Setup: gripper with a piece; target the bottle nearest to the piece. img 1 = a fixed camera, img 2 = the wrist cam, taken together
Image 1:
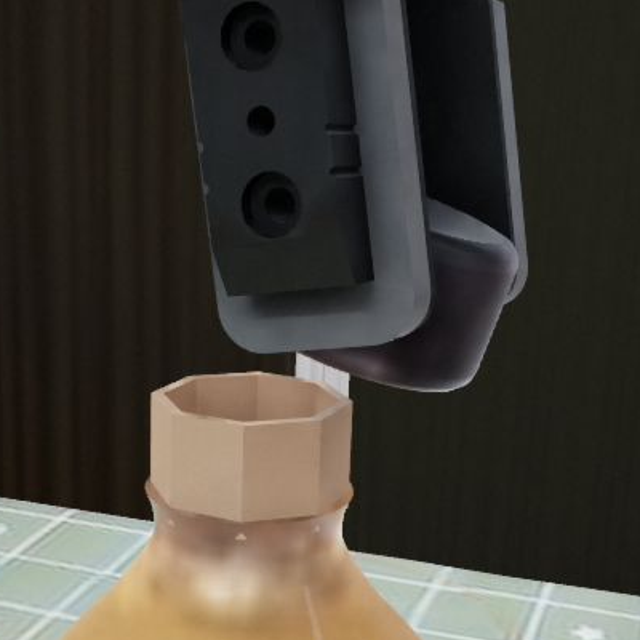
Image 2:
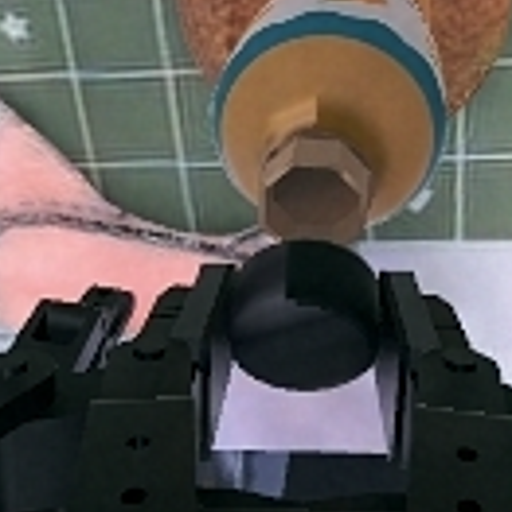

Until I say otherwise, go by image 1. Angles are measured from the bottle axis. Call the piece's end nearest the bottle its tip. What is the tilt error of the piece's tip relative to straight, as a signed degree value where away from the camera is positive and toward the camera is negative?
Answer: +1.9°
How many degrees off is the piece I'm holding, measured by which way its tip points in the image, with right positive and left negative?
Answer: -16.2°
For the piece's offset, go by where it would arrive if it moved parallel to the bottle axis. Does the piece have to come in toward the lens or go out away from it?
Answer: out
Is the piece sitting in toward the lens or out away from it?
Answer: in
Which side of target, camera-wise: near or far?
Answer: Near.
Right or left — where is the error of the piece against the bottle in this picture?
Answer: Right
